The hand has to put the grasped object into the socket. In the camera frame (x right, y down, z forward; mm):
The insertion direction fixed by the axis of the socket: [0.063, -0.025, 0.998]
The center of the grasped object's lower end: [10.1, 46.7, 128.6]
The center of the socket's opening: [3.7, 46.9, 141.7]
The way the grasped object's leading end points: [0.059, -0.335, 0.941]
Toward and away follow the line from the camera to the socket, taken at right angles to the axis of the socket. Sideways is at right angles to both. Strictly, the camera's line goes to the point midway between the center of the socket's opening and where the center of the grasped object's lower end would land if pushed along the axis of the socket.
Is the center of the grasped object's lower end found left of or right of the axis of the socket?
right
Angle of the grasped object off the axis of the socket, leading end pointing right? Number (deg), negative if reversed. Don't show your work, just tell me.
-1
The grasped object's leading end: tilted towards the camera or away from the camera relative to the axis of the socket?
towards
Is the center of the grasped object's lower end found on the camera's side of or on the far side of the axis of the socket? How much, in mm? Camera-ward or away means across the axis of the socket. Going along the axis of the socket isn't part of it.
camera's side, 1 mm
